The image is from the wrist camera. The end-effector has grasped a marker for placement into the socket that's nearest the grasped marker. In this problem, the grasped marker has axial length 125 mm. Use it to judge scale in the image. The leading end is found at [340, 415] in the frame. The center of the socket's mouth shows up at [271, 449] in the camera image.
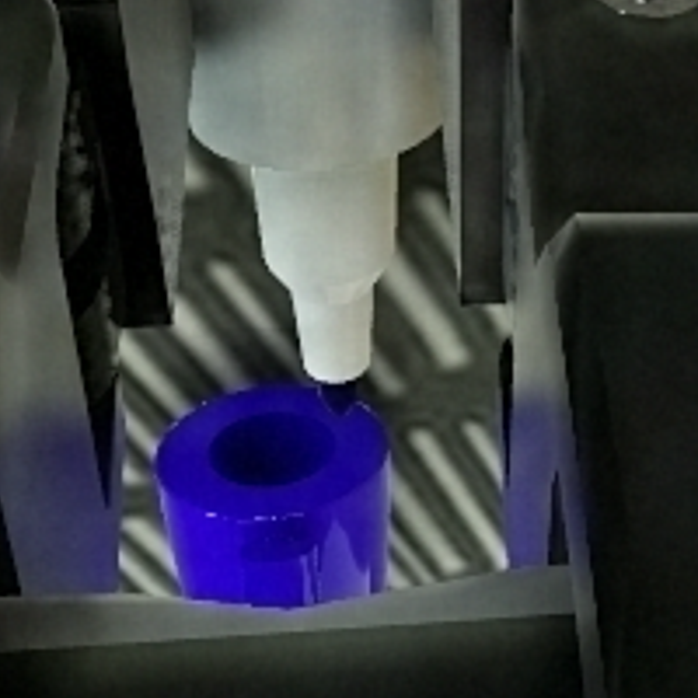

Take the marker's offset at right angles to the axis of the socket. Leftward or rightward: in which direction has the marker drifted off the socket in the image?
Rightward
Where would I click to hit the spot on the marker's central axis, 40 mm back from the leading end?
[318, 91]
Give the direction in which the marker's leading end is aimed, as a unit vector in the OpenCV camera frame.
[0.00, 0.73, 0.68]
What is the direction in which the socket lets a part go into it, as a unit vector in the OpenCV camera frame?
[-0.01, 0.73, 0.68]
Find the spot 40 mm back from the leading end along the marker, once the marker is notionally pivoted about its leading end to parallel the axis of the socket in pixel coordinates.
[321, 90]
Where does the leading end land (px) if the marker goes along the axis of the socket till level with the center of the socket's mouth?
[342, 448]
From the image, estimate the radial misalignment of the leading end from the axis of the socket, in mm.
7 mm
